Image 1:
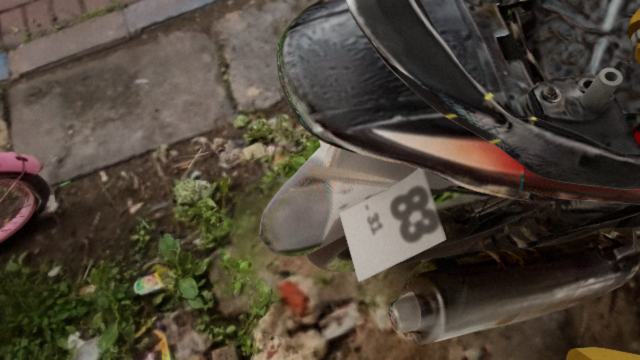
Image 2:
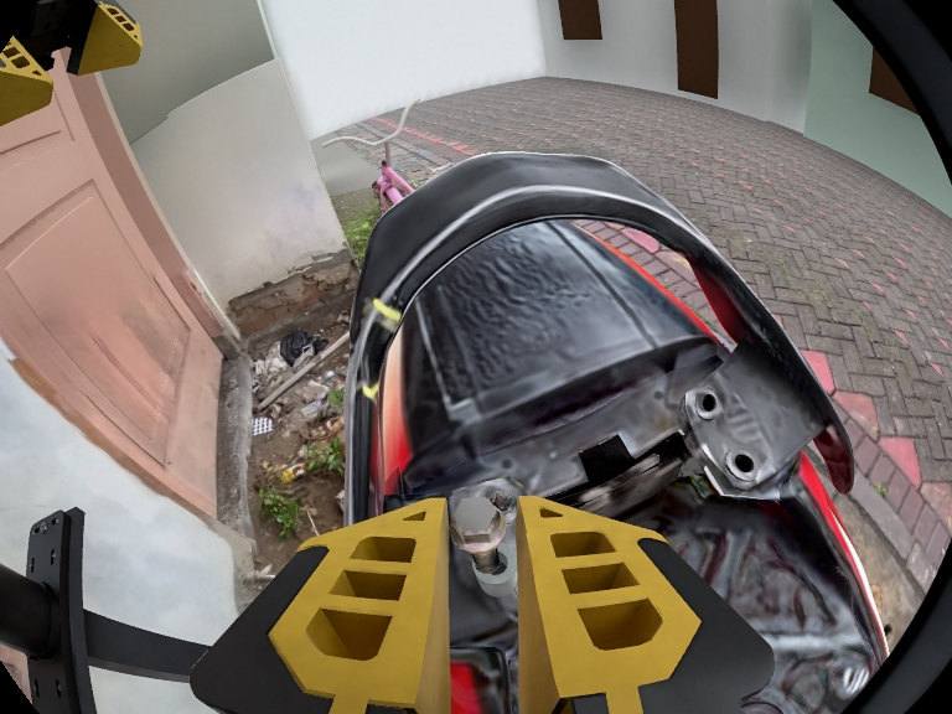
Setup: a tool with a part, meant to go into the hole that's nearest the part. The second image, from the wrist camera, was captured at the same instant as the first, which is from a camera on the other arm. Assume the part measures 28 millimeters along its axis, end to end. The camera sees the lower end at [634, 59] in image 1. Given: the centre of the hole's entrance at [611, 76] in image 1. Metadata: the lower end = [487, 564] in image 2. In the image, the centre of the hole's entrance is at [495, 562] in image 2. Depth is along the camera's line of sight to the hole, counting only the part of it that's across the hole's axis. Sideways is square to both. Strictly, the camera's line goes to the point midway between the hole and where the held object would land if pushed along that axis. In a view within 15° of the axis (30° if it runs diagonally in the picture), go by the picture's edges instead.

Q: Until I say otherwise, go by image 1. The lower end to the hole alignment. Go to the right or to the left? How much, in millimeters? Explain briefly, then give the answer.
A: Lower end at [634, 59], hole at [611, 76]
Gap along the axis ≈ 20.4 mm
Pushed straight in, it lands at [618, 78]
Its miss has a component of 7.4 px to the right
Scale that way ≈ 1.55 px/mm
Offset = 7.4 / 1.55 = 4.8 mm
Answer: 4.8 mm left
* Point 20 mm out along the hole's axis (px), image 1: [625, 58]
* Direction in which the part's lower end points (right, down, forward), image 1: [0.28, 0.38, 0.88]
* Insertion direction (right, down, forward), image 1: [0.08, 0.41, 0.91]
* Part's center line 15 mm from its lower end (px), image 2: [481, 540]
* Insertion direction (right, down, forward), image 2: [0.08, 0.68, 0.73]
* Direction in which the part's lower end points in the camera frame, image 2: [0.12, 0.81, 0.58]
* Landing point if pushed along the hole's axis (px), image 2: [491, 576]
